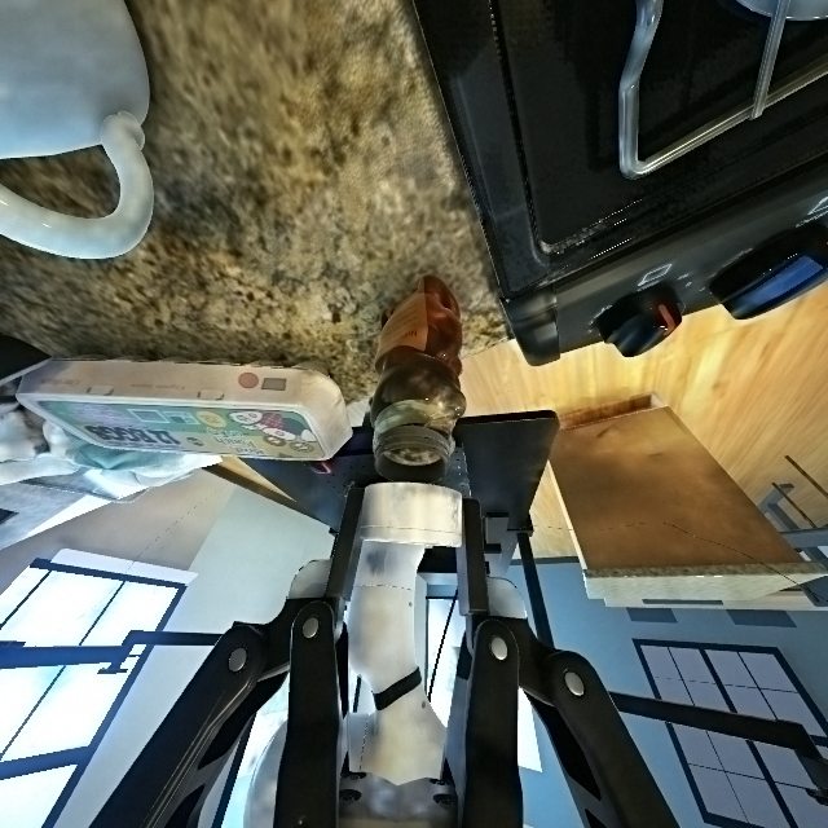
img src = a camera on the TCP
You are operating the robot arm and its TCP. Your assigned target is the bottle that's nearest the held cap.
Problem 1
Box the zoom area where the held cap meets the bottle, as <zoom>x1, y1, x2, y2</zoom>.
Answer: <zoom>320, 390, 480, 550</zoom>
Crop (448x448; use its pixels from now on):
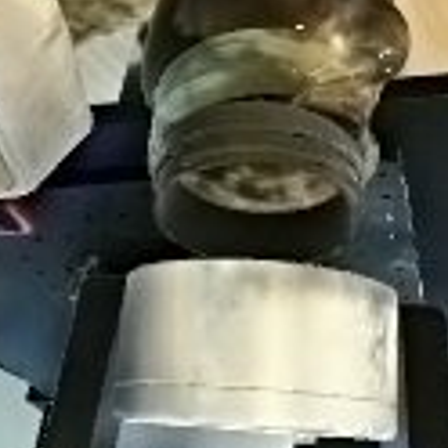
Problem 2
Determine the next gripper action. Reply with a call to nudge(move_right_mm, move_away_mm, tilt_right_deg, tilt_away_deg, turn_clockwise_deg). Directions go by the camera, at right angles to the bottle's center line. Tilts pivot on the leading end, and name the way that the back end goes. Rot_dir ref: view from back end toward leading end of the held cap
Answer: nudge(-1.5, -3.1, 0, -14, 0)
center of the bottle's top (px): [256, 220]
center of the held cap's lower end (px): [261, 289]
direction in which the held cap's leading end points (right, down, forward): [0.06, -0.88, 0.47]
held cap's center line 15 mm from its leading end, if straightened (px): [254, 393]
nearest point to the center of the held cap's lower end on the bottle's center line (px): [251, 280]
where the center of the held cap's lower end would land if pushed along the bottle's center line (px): [265, 230]
